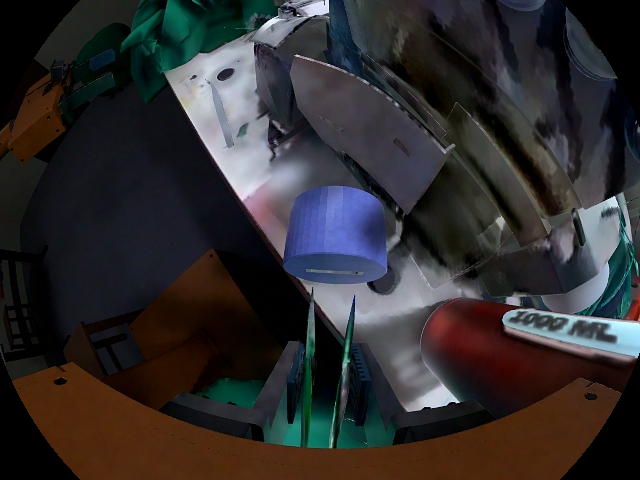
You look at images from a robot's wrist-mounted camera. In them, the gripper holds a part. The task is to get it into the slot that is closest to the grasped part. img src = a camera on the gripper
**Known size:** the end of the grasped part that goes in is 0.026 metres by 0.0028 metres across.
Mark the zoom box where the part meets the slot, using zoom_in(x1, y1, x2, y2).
zoom_in(180, 240, 410, 470)
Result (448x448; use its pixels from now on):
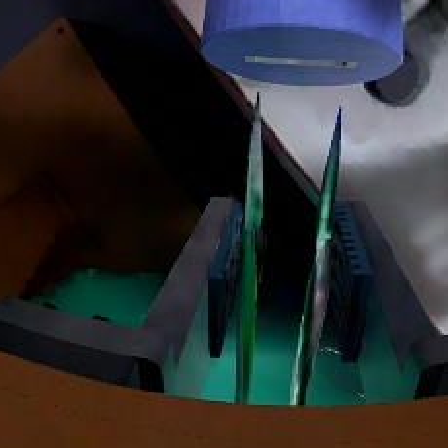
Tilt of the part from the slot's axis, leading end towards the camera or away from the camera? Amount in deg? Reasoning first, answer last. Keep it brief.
If it were straight, the part would be seen about 78° from end-on
It's seen about 78° from end-on
Its rear end leans 78 - 78 = 0°
So: 0°
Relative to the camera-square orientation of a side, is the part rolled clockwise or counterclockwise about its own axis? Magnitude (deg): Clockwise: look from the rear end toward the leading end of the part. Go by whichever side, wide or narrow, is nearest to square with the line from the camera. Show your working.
Across its leading end, its midline runs from [258, 91] to [340, 101]
Square to the camera, that would run from [258, 93] to [342, 99]
So it's rolled about 12° clockwise
So: 12° clockwise
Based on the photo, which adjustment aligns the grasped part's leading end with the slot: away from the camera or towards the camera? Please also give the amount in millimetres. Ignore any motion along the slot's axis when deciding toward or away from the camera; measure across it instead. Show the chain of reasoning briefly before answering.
Leading end at [300, 96], slot at [301, 62]
Gap along the axis ≈ 12.6 mm
Pushed straight in, it lands at [302, 55]
Its miss has a component of 7.4 px towards the camera
Scale that way ≈ 0.95 px/mm
Offset = 7.4 / 0.95 = 7.8 mm
So: 7.8 mm away
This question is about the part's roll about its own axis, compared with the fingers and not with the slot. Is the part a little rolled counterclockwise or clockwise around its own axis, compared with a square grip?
clockwise
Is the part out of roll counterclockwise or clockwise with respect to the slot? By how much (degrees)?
12° clockwise
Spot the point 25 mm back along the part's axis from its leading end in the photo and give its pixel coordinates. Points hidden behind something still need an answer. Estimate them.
[293, 182]
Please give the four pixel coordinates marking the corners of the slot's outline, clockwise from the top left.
[255, 57], [347, 62], [345, 67], [256, 62]
